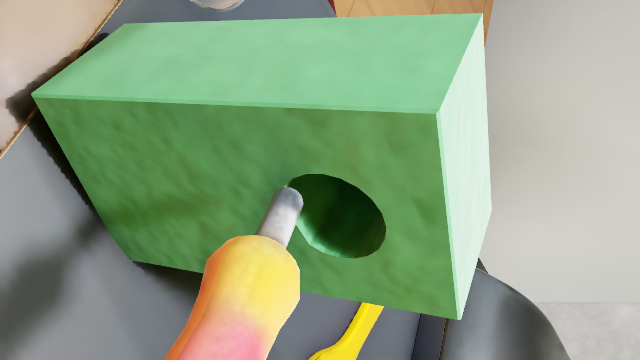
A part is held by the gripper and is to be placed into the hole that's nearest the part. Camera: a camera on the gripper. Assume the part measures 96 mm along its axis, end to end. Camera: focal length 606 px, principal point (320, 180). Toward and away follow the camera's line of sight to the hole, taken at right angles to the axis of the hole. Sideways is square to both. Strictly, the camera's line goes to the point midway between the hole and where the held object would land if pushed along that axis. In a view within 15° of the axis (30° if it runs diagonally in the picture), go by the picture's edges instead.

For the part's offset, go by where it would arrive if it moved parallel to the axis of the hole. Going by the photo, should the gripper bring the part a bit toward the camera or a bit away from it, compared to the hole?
A bit away from the camera, 2 mm.
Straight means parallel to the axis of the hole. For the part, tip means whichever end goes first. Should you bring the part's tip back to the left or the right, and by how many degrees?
The right, 6.5°
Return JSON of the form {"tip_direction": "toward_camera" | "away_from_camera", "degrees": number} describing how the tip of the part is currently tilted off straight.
{"tip_direction": "away_from_camera", "degrees": 6.9}
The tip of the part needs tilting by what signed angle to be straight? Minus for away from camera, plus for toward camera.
+6.9°
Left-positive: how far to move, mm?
-9 mm
